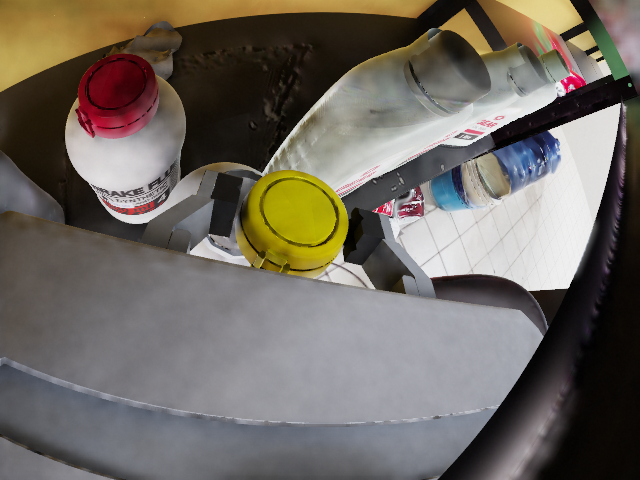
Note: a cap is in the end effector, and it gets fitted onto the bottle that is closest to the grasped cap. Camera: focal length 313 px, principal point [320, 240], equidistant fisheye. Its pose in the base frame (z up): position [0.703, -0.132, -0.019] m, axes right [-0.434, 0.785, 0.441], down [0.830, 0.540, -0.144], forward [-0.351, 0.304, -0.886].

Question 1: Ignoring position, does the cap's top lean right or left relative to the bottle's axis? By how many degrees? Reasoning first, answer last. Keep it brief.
Leading end at [286, 235]
10 mm back along its center line: [293, 223]
If it were straight, that would be at [295, 231]
The difference has a component of 1.4 px left
At about 2.41 px/mm, that's 1.4 / 2.41 = 0.6 mm
Its top leans asin(0.6 / 10) = 3° that way, so its leading end points right
Answer: left, 3°

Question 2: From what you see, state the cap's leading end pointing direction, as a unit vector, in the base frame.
[0.27, 0.21, -0.94]

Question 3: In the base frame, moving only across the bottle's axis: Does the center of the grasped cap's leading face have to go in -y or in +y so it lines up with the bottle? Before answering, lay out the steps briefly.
Move right ≈ -15.7 mm, along [-0.48, 0.88, 0.00]
Move down in the image ≈ -12.9 mm, along [0.88, 0.48, 0.00]
y: -15.7 × 0.88 + -12.9 × 0.48 = -20.0 mm
Answer: -y

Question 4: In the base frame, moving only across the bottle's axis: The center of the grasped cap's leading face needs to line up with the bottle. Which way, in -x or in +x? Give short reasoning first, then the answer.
Move right ≈ -15.7 mm, along [-0.48, 0.88, 0.00]
Move down in the image ≈ -12.9 mm, along [0.88, 0.48, 0.00]
x: -15.7 × -0.48 + -12.9 × 0.88 = -3.8 mm
Answer: -x

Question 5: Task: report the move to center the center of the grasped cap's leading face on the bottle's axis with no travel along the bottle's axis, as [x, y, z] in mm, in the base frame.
[-3.7, -20.0, 0.0]

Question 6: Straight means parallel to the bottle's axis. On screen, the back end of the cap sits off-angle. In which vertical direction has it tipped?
Up

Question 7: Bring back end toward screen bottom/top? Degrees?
Toward screen bottom, 20°

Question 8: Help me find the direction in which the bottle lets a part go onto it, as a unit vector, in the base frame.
[0.00, 0.00, -1.00]

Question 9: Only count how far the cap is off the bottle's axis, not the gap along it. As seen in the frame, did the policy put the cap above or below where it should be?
Below

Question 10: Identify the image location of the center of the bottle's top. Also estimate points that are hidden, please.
[243, 209]

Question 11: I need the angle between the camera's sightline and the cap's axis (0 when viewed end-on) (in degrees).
34°

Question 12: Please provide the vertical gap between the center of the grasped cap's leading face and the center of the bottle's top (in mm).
14.3 mm

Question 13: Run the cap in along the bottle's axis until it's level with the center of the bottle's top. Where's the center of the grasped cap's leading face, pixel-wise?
[275, 240]
